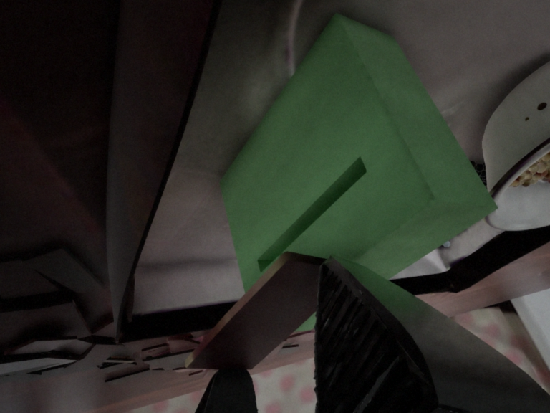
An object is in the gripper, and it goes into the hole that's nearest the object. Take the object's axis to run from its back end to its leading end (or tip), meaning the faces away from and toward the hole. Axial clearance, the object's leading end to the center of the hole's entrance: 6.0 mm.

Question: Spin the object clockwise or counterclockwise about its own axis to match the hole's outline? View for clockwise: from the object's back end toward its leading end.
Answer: clockwise
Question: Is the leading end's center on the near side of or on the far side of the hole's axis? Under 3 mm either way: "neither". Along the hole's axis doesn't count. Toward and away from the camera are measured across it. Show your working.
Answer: Leading end at [298, 324], hole at [303, 222]
Gap along the axis ≈ 6.0 mm
Pushed straight in, it lands at [313, 323]
Its miss has a component of 8.0 px to the near side
Scale that way ≈ 1.95 px/mm
Offset = 8.0 / 1.95 = 4.1 mm
Answer: near side
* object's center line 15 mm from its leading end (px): [255, 320]
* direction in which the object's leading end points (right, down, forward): [0.83, 0.21, 0.52]
